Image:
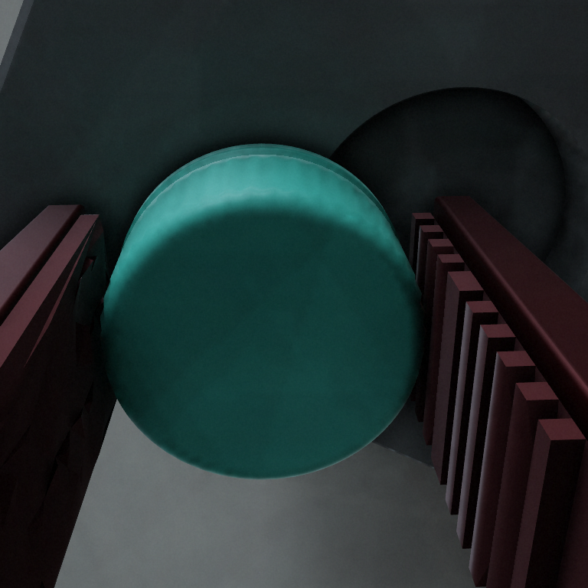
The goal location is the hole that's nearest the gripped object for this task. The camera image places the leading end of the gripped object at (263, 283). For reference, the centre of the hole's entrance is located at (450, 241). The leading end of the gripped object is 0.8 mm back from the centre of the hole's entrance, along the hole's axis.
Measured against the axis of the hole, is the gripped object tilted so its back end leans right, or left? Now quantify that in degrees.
1 degree right

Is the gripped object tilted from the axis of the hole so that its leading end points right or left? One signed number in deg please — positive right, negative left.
-1
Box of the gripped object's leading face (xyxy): [121, 144, 401, 401]
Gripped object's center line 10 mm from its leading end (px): (264, 320)
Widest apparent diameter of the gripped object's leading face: 280 px
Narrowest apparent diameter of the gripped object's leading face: 256 px
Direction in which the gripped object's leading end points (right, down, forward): [-0.05, -0.41, 0.91]
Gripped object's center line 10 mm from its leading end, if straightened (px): (263, 321)
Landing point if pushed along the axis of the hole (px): (263, 280)
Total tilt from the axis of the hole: 1 degree
